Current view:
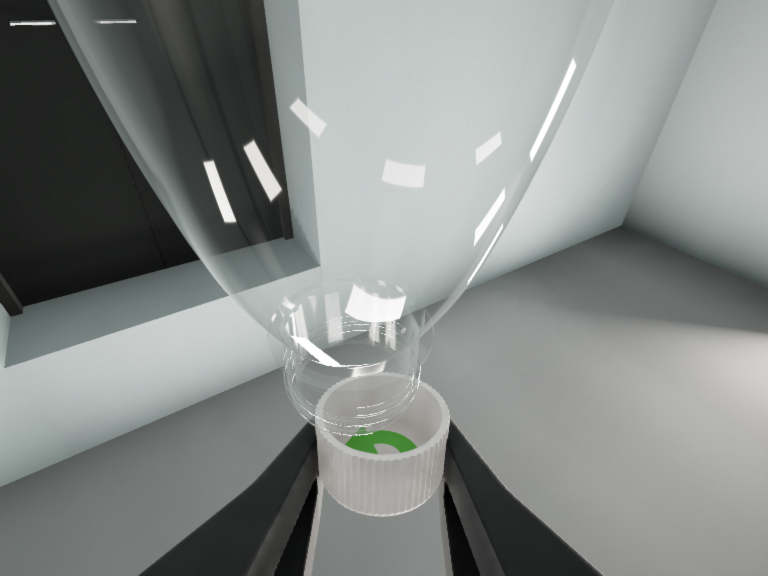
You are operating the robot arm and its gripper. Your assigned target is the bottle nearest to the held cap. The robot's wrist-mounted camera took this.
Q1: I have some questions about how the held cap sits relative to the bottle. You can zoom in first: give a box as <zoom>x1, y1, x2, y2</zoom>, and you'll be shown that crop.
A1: <zoom>170, 190, 540, 560</zoom>
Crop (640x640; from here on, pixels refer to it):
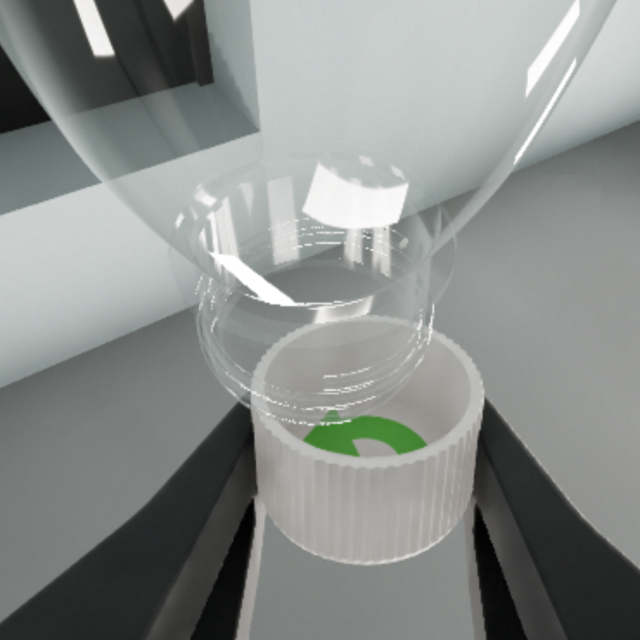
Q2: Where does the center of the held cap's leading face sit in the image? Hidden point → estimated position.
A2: (367, 379)
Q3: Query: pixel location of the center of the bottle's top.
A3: (317, 333)
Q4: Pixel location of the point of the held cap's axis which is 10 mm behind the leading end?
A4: (365, 437)
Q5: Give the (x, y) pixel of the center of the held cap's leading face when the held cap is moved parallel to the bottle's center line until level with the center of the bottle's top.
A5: (369, 339)
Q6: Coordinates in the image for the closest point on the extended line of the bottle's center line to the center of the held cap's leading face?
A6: (319, 373)
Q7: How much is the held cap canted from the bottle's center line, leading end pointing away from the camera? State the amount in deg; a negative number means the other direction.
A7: 15
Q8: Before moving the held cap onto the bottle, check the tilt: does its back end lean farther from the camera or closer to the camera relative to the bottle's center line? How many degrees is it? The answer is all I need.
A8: 15° closer
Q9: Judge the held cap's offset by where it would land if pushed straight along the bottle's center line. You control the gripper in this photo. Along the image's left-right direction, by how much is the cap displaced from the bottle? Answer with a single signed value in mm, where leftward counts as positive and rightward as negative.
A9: -7 mm
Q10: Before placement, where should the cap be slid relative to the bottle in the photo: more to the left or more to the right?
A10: It should be slid more to the left.
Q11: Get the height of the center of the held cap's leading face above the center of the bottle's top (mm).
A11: 8
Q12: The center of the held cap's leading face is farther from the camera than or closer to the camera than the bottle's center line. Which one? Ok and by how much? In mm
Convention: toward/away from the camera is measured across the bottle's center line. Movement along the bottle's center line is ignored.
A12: 1 mm closer
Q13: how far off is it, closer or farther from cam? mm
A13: closer, 1 mm
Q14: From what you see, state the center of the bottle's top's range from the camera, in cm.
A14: 9.4 cm
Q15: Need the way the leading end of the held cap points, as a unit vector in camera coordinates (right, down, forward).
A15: [0.02, -0.93, -0.37]
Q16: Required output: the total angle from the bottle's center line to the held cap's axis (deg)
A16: 15
